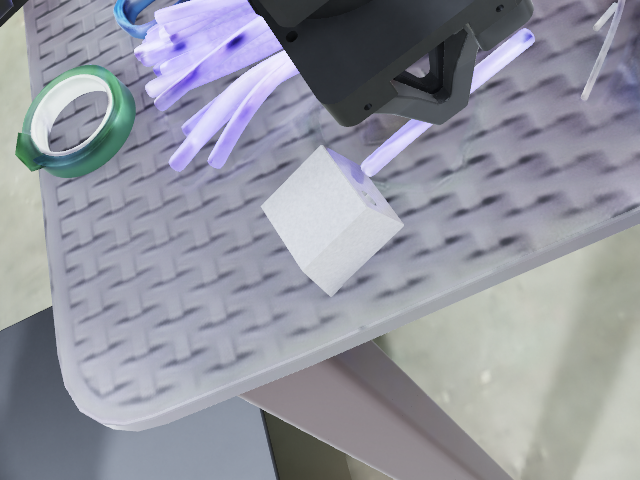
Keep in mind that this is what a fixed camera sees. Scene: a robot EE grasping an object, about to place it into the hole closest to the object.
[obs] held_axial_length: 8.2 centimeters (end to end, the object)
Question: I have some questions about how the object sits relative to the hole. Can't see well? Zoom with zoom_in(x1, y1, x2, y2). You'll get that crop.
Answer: zoom_in(300, 80, 440, 220)
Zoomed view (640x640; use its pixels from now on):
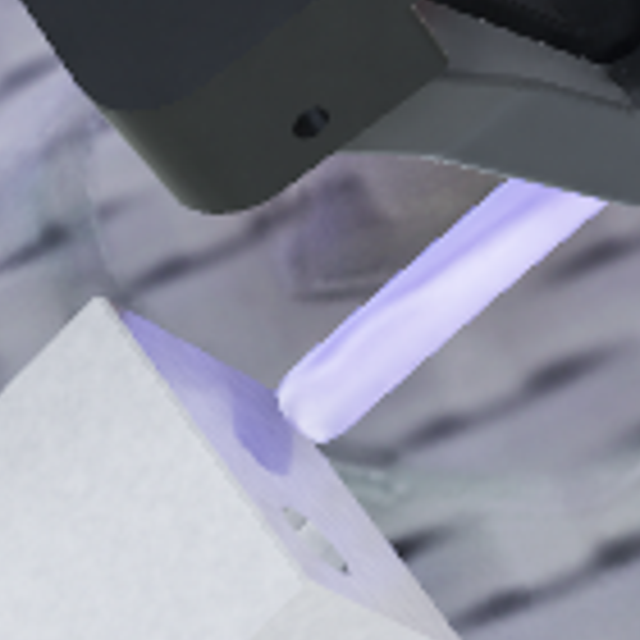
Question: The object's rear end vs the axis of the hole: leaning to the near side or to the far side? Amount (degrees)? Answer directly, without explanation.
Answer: far side, 4 deg
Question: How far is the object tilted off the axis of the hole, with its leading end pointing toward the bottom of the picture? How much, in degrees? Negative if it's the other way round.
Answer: -5
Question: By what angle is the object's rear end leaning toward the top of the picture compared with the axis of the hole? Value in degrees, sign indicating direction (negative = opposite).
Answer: -5
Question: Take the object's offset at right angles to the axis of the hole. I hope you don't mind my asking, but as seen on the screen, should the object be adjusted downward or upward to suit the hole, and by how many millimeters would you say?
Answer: Downward, 8.5 mm
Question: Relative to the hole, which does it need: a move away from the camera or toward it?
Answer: toward
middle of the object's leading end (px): (291, 422)
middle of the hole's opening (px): (315, 539)
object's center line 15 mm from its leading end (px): (426, 310)
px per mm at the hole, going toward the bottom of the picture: 11.8
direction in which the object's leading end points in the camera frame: [-0.75, 0.62, 0.21]
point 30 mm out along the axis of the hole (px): (567, 293)
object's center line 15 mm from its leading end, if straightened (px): (415, 300)
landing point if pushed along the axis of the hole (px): (252, 461)
